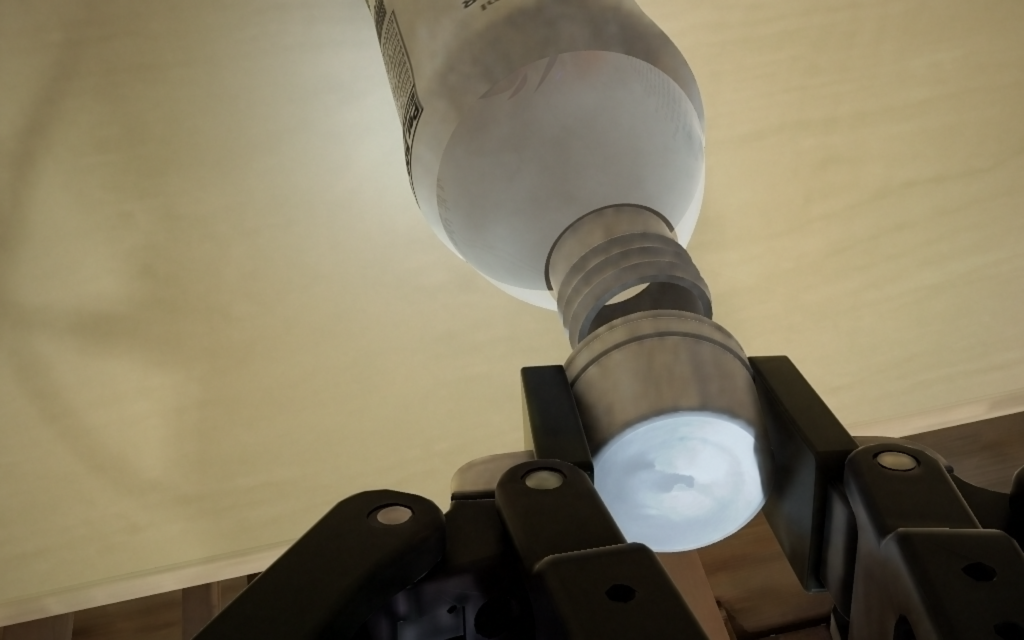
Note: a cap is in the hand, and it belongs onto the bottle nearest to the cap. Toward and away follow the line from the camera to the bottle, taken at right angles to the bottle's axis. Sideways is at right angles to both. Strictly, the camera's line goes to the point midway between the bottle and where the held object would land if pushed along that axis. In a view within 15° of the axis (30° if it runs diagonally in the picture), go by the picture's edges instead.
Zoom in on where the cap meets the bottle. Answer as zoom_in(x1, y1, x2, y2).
zoom_in(470, 220, 780, 530)
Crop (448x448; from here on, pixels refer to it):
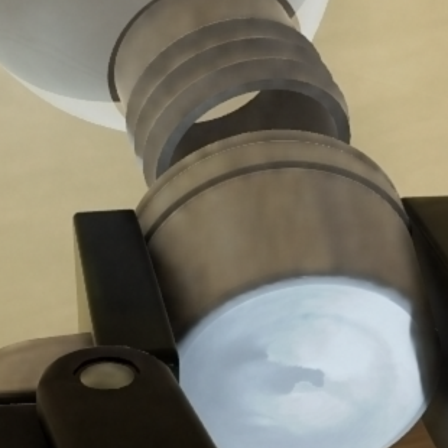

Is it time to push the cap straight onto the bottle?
No. Swing the cap's tail end 6° to the right and 9° away from the viewer, pivoting on its leading end. Move the cap 3 mm to the right. Then push it straight on.

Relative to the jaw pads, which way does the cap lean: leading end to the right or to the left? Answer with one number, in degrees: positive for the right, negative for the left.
0
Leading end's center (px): (263, 245)
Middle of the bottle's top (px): (253, 160)
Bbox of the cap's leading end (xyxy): [123, 127, 404, 351]
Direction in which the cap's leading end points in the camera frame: [-0.05, -0.56, 0.83]

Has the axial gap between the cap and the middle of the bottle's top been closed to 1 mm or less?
No
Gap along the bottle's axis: 14 mm
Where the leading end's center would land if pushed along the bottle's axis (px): (228, 169)
